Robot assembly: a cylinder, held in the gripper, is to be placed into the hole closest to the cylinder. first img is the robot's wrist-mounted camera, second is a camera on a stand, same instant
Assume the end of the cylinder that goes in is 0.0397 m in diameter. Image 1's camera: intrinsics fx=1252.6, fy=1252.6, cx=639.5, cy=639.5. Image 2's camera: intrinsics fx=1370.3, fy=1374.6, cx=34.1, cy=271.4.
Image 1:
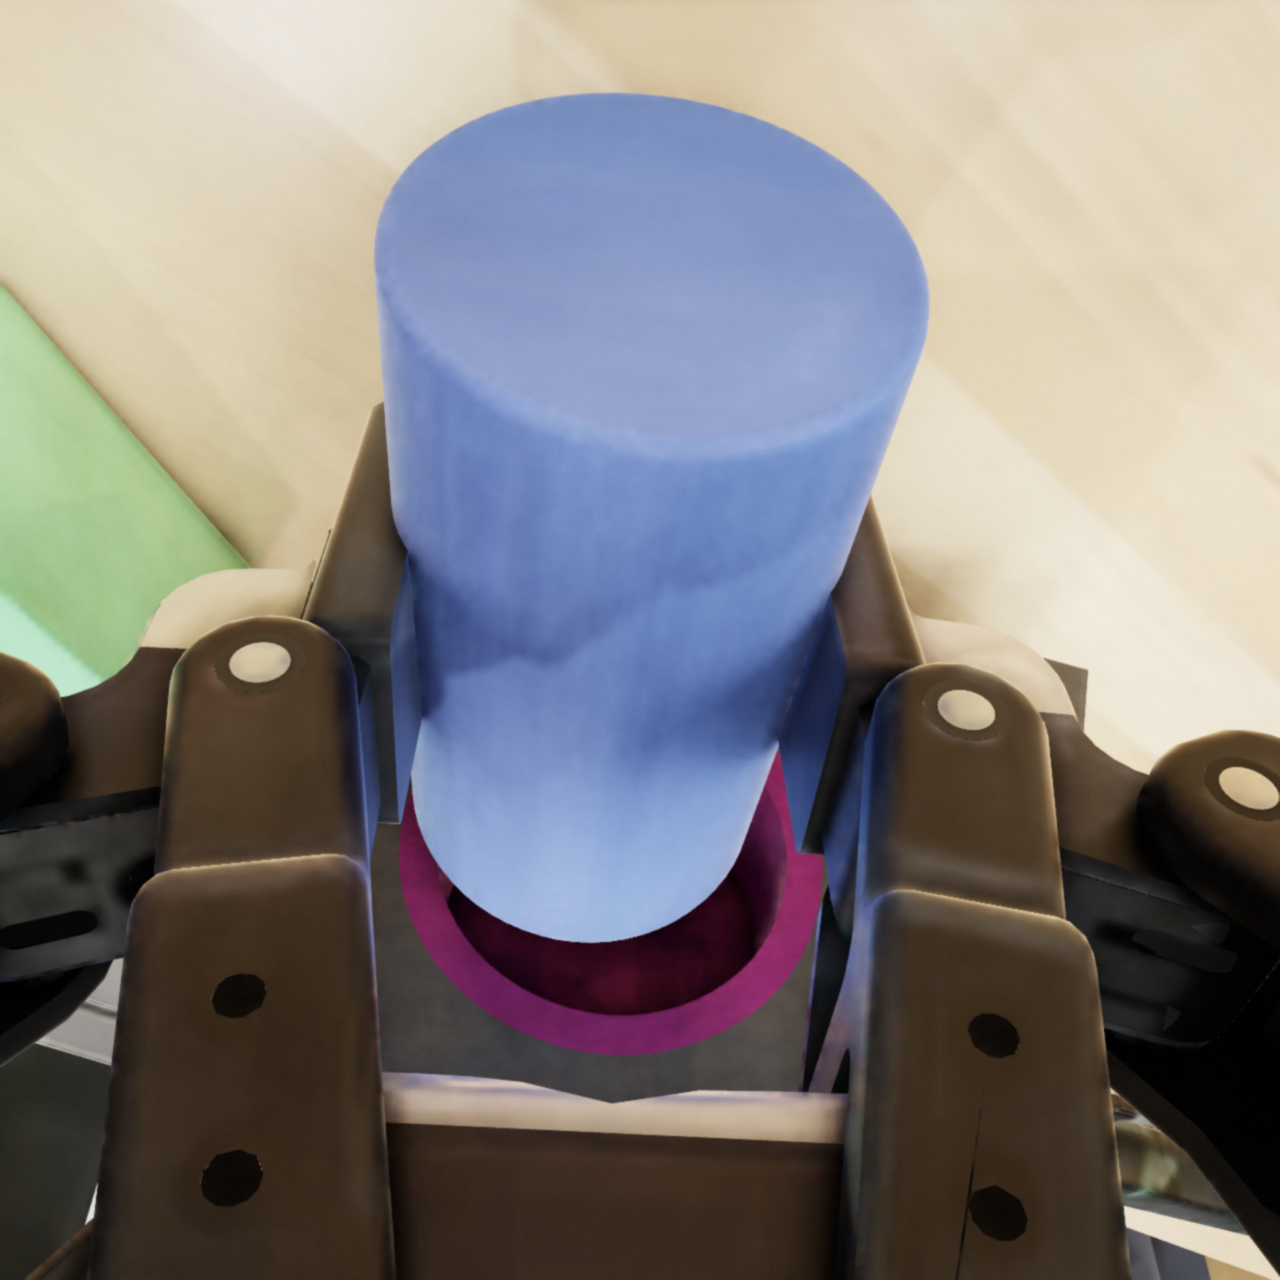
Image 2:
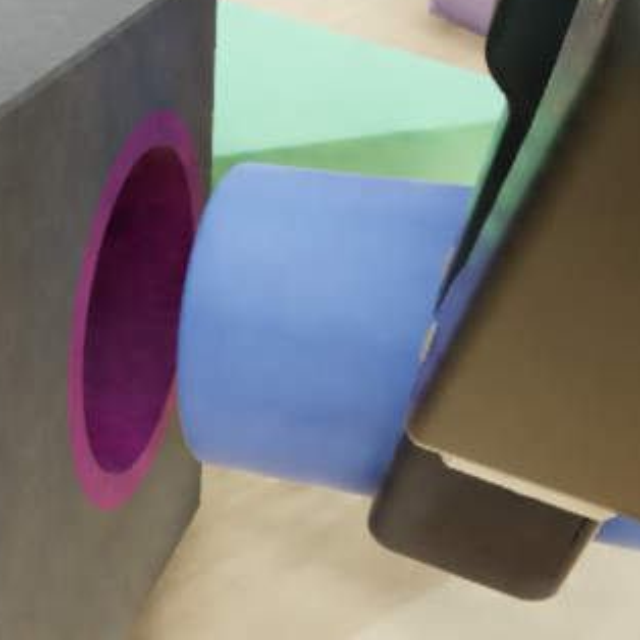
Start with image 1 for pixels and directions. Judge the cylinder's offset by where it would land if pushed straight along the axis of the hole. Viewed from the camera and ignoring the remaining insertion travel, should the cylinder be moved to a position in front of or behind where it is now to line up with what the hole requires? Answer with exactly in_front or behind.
in_front
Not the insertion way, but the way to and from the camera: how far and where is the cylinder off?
2 mm too far from the camera
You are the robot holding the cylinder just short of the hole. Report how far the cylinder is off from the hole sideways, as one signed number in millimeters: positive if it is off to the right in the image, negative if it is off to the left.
-4 mm
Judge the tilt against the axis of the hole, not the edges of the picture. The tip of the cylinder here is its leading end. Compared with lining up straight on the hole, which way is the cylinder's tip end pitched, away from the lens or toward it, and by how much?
Away from the lens, 3°
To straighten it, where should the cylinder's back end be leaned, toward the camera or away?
It should be leaned away from the camera.
